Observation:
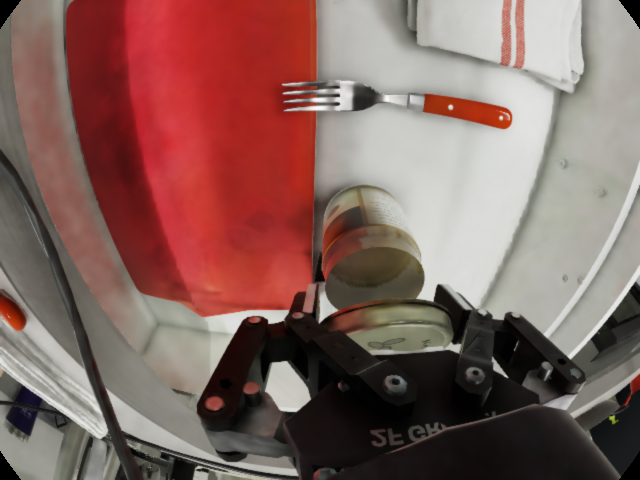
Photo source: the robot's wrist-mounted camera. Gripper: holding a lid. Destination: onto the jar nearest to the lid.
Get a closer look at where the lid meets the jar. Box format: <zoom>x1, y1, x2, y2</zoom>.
<zoom>250, 190, 500, 440</zoom>
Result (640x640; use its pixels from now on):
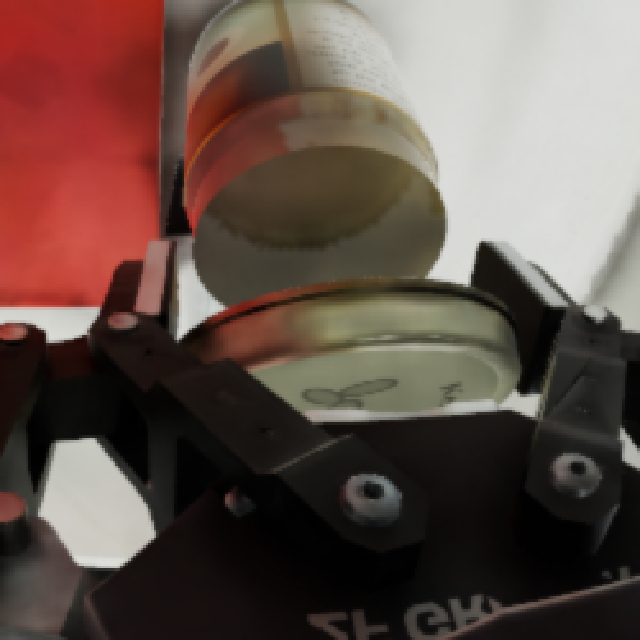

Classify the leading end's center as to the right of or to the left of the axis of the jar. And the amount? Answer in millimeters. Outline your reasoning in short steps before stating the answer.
Leading end at (344, 364), jar at (321, 249)
Gap along the axis ≈ 39.0 mm
Pushed straight on, it lands at (322, 237)
Its miss has a component of 2.9 px right
Scale that way ≈ 3.89 px/mm
Offset = 2.9 / 3.89 = 0.7 mm
=> 0.7 mm right

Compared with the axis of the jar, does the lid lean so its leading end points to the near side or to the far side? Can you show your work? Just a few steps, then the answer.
If it were straight, the lid would be seen about 57° from end-on
It's seen about 67° from end-on
Its tail end leans 67 - 57 = 10° to the far side, so its leading end points to the near side
=> near side

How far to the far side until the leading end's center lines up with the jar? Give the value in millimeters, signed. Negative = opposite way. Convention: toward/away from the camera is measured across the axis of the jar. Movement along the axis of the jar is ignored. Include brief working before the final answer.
Leading end at (344, 364), jar at (321, 249)
Gap along the axis ≈ 39.0 mm
Pushed straight on, it lands at (322, 237)
Its miss has a component of 11.2 px to the near side
Scale that way ≈ 2.69 px/mm
Offset = 11.2 / 2.69 = 4.2 mm
=> 4.2

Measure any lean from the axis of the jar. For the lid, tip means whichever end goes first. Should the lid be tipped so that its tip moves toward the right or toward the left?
Its tip should move toward the left.

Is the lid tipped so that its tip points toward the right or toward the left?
Its tip points toward the right.
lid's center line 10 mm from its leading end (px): (347, 407)
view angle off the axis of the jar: 47 deg
